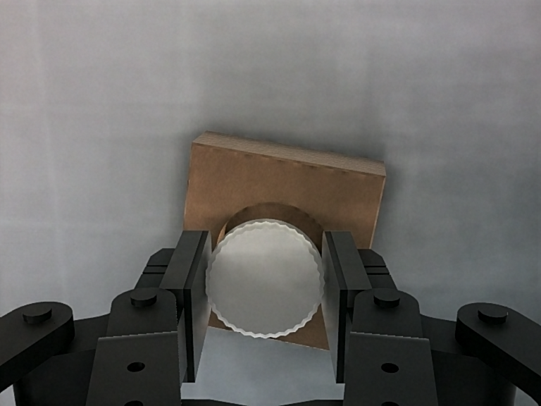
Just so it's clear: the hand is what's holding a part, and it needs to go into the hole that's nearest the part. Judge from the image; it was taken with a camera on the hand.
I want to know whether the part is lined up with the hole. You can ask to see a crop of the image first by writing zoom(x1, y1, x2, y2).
zoom(190, 190, 400, 400)
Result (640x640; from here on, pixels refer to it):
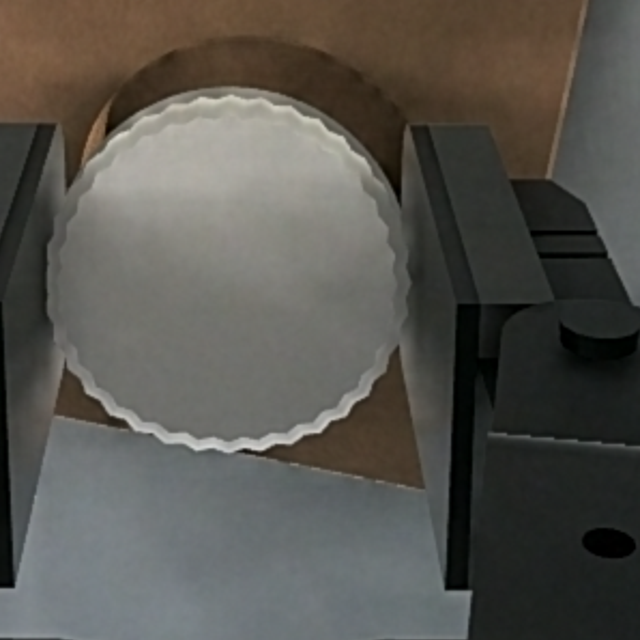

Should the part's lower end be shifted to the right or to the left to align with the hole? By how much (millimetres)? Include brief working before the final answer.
Leading end at (232,263), hole at (256,208)
Gap along the axis ≈ 12.2 mm
Pushed straight in, it lands at (251,210)
Its miss has a component of 4.0 px to the left
Scale that way ≈ 10.52 px/mm
Offset = 4.0 / 10.52 = 0.4 mm
So: 0.4 mm right

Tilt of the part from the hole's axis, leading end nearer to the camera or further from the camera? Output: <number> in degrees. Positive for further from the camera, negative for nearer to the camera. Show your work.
If it were straight, the part would be seen about 26° from end-on
It's seen about 6° from end-on
Its back end leans 26 - 6 = 20° nearer to the camera, so its leading end points further from the camera
So: 20

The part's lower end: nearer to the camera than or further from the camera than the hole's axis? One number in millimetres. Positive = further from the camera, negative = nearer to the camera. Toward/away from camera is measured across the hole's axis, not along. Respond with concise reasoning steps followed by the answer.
Leading end at (232,263), hole at (256,208)
Gap along the axis ≈ 12.2 mm
Pushed straight in, it lands at (251,210)
Its miss has a component of 3.7 px further from the camera
Scale that way ≈ 9.68 px/mm
Offset = 3.7 / 9.68 = 0.4 mm
So: 0.4
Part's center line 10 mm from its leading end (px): (231,274)
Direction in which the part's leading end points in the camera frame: [0.01, 0.02, 1.00]
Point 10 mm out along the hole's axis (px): (241,251)
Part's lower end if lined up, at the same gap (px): (238,261)
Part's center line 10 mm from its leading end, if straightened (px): (215,312)
